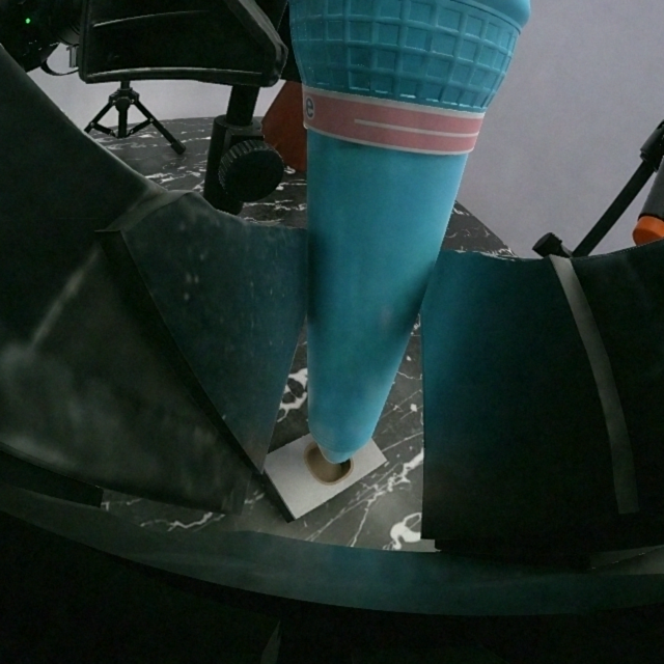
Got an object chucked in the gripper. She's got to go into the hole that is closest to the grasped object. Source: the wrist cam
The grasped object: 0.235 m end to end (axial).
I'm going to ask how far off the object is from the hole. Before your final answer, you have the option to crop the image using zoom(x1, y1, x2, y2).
zoom(270, 350, 440, 520)
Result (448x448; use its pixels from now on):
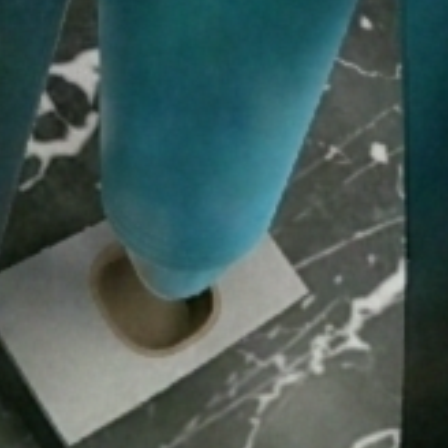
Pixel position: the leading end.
(174, 266)
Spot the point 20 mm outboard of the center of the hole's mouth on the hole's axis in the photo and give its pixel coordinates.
(186, 264)
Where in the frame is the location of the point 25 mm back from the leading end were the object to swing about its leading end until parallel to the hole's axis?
(217, 227)
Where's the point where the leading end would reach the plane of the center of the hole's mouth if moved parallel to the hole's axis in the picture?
(159, 279)
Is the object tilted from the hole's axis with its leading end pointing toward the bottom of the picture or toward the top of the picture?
down
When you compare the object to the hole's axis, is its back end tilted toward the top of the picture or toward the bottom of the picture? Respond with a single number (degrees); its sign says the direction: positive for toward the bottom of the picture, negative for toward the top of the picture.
-3
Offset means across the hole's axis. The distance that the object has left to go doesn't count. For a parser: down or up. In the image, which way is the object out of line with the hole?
up
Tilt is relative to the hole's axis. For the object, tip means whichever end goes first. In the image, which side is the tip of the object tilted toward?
Right
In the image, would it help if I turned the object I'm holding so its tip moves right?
No
